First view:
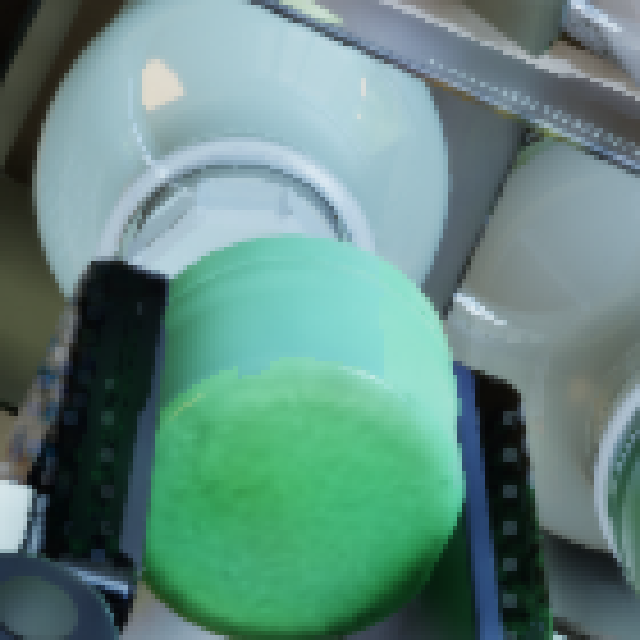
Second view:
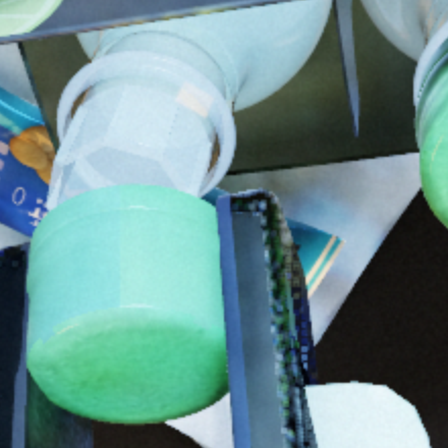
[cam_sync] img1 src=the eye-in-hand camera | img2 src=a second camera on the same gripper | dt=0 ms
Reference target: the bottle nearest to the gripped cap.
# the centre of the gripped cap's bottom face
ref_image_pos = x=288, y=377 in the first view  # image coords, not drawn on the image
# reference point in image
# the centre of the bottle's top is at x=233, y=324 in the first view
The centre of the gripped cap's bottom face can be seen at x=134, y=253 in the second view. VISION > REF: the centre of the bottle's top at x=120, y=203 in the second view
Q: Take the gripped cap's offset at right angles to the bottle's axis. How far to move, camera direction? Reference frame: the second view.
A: 2.8 mm away from the camera.
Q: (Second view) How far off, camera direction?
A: 2.8 mm too close to the camera.
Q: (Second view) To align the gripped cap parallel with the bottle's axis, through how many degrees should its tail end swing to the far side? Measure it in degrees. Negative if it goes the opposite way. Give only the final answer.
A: -10
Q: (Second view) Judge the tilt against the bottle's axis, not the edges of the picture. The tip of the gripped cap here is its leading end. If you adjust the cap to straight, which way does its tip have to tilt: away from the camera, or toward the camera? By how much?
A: Away from the camera, 10 degrees
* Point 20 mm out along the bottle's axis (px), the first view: x=228, y=388
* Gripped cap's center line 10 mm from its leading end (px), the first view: x=289, y=451
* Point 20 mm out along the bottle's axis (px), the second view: x=85, y=300
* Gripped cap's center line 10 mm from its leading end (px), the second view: x=135, y=320
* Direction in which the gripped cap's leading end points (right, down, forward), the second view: [-0.01, -0.80, 0.60]
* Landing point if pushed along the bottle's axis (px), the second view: x=152, y=197
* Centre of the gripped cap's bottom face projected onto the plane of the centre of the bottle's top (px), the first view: x=286, y=340
